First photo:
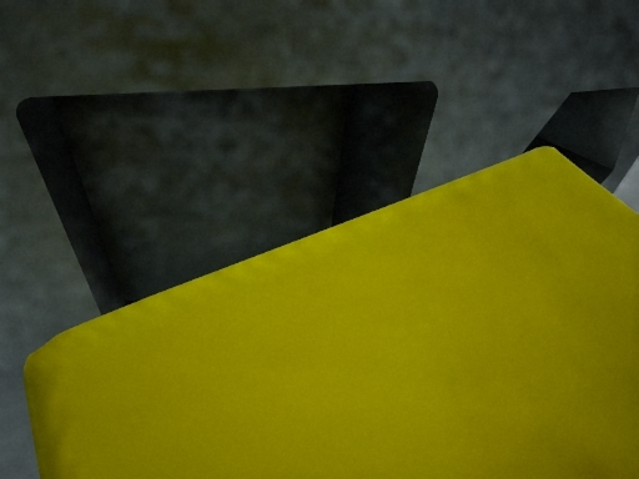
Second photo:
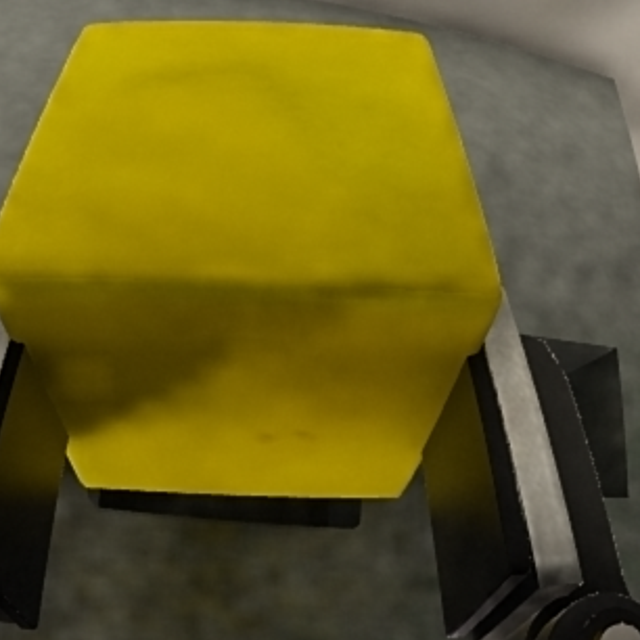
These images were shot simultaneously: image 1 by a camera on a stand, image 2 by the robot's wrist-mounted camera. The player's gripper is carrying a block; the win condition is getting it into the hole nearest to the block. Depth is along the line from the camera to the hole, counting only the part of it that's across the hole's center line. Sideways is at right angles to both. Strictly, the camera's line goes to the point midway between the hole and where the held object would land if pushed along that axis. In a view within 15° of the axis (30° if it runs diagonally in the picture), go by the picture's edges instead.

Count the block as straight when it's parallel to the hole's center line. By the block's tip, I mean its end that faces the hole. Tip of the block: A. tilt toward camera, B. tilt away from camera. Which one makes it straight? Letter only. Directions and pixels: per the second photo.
B
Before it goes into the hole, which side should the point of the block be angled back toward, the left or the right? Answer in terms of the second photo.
It should be angled back toward the left.
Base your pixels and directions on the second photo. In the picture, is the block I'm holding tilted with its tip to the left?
No
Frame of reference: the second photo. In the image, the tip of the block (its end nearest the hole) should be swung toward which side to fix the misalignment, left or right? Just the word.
left
